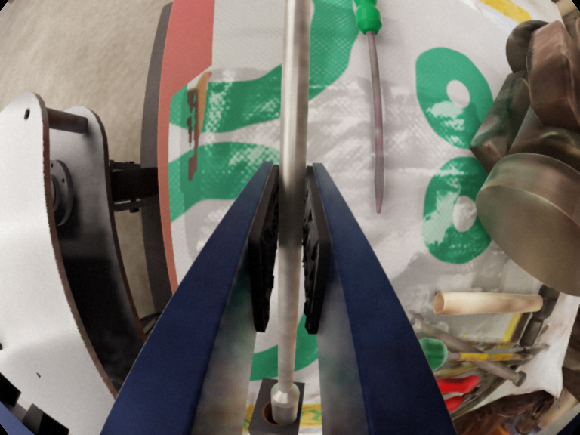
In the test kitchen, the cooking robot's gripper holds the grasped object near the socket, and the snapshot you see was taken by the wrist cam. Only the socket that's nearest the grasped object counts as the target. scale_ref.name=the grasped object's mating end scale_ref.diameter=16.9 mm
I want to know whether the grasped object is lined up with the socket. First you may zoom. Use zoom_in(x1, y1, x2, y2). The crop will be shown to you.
zoom_in(230, 335, 330, 435)
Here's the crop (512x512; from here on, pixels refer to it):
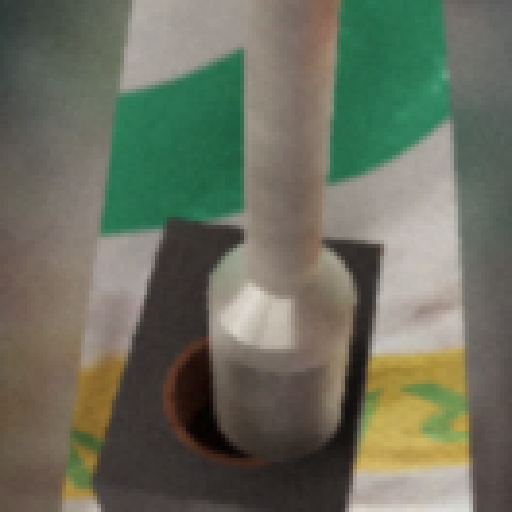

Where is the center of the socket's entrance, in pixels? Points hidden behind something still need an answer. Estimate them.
[246, 395]

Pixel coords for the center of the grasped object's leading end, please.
[277, 410]

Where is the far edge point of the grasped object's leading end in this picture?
[275, 359]

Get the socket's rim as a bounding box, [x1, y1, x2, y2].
[172, 334, 321, 458]

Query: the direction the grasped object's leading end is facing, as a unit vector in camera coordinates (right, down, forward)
[-0.03, 0.93, 0.36]

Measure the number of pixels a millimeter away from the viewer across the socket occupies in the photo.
6.0

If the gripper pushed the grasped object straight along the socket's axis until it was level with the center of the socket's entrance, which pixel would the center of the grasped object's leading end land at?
[277, 413]

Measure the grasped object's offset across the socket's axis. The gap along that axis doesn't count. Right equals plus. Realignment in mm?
-4.1 mm

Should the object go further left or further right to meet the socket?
left

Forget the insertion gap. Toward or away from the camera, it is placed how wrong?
Too much toward the camera

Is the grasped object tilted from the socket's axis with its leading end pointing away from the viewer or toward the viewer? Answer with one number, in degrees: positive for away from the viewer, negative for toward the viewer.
1.0

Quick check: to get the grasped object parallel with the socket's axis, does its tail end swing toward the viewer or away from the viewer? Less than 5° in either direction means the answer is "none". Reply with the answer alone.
none
